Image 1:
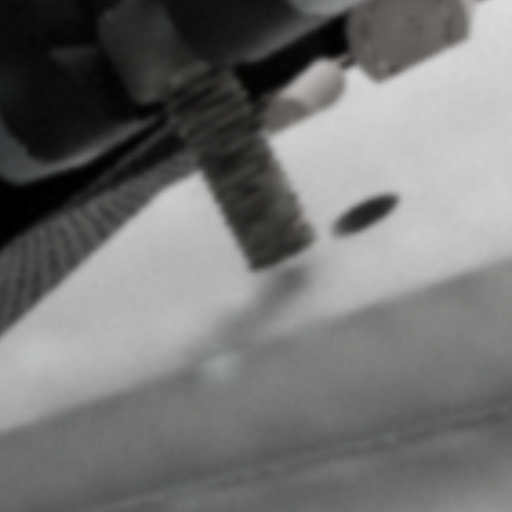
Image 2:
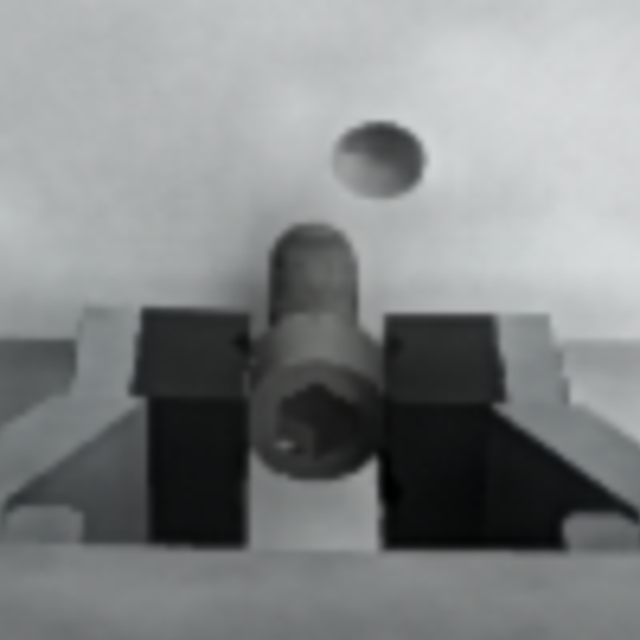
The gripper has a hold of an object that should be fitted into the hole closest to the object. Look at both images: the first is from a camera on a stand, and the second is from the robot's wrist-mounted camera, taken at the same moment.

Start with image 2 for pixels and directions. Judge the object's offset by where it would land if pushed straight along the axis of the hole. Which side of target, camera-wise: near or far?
Far.
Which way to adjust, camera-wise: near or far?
Near.
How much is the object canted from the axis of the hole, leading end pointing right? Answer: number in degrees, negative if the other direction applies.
0
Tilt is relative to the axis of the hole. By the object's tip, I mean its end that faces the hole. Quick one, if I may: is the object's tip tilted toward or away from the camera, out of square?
Away
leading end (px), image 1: [284, 254]
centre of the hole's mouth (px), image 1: [361, 215]
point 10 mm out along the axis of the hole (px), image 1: [319, 137]
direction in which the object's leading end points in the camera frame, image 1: [0.46, 0.88, 0.12]
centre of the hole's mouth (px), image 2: [377, 163]
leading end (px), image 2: [313, 259]
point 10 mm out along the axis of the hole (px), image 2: [382, 227]
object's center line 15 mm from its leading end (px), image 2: [314, 341]
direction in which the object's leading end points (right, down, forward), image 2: [-0.10, -0.42, 0.90]
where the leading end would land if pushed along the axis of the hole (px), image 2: [312, 244]
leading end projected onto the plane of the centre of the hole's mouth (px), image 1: [295, 273]
